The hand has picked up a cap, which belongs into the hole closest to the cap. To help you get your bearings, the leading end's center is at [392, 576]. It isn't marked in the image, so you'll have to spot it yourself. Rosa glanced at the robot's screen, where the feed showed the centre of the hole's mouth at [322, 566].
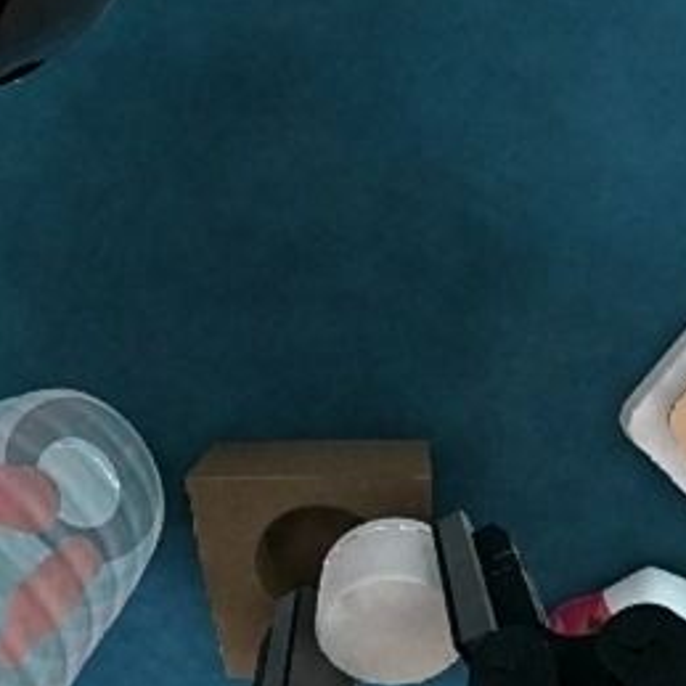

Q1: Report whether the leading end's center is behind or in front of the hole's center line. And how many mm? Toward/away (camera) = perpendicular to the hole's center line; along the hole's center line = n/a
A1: 4 mm in front
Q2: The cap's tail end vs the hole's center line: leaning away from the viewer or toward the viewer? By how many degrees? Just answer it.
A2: 5° away
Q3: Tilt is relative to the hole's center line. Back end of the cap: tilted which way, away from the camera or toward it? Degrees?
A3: Away from the camera, 5°
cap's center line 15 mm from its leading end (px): [394, 620]
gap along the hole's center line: 6 mm
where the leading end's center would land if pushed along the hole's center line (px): [392, 563]
